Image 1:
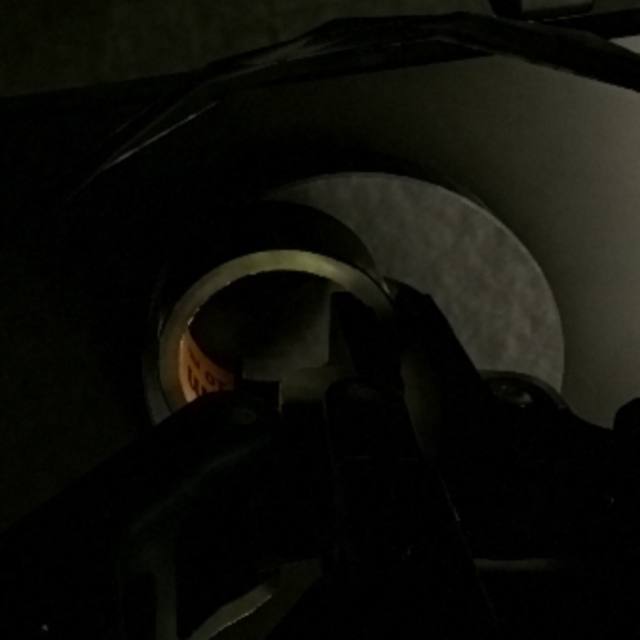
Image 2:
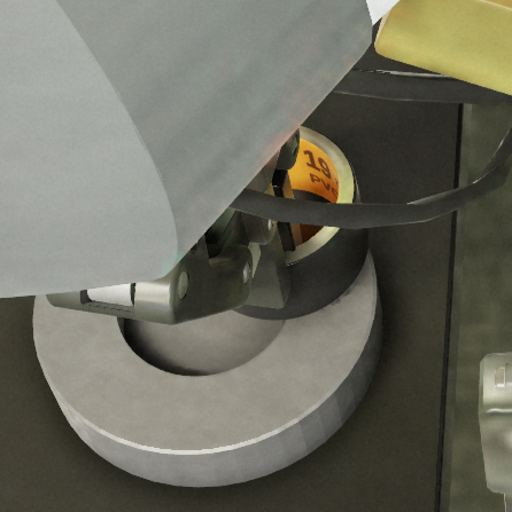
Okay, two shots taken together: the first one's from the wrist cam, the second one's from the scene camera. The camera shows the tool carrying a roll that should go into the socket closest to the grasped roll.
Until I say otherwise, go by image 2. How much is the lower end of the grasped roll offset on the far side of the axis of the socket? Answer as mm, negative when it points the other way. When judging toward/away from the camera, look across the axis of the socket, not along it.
8
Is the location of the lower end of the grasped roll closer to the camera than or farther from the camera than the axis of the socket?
Farther
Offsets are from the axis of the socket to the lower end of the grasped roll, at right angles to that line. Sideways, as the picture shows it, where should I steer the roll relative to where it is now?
Further left
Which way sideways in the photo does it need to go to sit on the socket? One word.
left
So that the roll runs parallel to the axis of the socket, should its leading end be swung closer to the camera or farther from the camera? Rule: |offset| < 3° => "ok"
ok
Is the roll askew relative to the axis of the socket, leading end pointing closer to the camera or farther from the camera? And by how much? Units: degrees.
Closer, 1°
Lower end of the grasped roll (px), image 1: (271, 302)
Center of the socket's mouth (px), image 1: (351, 373)
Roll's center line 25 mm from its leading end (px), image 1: (278, 361)
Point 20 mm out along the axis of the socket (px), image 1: (366, 424)
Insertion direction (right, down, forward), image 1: [0.03, -0.25, 0.97]
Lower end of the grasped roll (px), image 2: (282, 247)
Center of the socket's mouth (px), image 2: (202, 297)
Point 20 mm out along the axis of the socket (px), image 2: (189, 256)
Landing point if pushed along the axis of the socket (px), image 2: (282, 250)
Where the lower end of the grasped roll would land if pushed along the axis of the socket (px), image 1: (270, 299)
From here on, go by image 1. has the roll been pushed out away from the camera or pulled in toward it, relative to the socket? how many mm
pulled in toward the camera, 21 mm
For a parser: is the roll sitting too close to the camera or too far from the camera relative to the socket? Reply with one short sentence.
It is too close to the camera.
